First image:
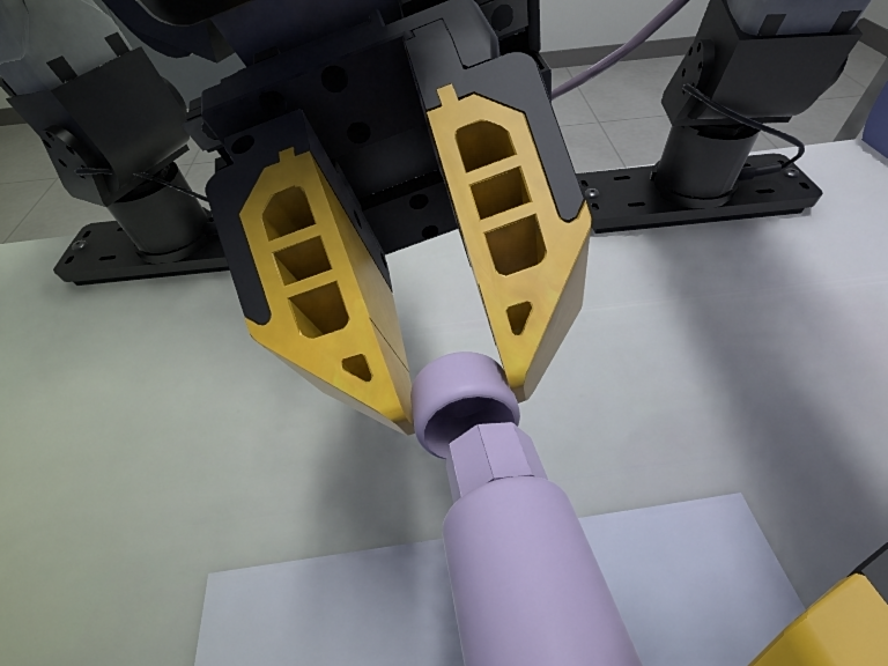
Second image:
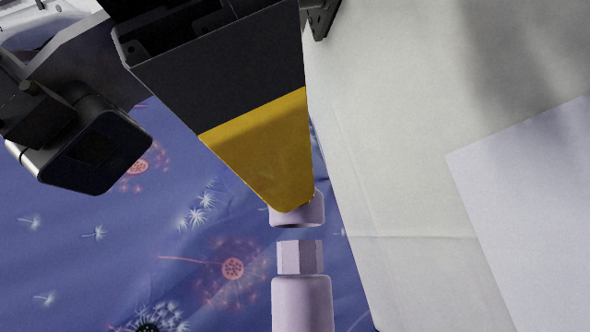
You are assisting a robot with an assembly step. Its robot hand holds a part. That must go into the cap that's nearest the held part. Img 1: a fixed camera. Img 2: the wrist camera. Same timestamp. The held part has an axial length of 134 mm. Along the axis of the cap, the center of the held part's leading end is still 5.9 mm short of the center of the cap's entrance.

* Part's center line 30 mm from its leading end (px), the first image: [542, 629]
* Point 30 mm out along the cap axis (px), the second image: [300, 310]
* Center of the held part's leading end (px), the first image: [488, 452]
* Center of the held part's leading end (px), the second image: [299, 241]
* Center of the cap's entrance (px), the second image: [297, 225]
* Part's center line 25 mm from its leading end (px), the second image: [302, 314]
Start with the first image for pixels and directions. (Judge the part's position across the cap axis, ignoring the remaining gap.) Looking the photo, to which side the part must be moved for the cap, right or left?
Left
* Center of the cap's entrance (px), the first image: [469, 430]
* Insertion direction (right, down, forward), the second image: [-0.04, -0.96, 0.27]
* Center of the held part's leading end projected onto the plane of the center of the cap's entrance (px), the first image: [481, 428]
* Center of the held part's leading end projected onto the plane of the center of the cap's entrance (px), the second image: [298, 225]
